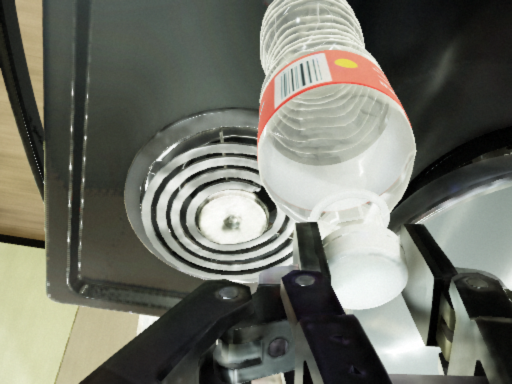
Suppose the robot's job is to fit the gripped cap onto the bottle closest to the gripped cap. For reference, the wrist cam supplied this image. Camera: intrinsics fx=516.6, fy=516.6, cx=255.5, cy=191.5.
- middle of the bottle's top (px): [353, 240]
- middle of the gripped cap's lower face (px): [358, 255]
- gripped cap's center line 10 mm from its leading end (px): [362, 279]
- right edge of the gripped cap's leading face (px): [403, 246]
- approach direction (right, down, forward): [-0.02, -0.63, 0.78]
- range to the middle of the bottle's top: 18.2 cm
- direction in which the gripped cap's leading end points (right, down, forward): [0.01, -0.63, 0.77]

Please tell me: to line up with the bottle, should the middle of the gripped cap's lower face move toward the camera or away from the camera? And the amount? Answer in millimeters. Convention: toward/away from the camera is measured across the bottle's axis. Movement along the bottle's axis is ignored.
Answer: 5.5 mm away

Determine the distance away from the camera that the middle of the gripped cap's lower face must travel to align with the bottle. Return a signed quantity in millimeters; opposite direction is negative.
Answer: 5.5

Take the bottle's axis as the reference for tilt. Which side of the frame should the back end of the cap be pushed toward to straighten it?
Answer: Right

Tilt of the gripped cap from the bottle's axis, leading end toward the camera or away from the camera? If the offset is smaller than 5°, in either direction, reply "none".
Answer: none
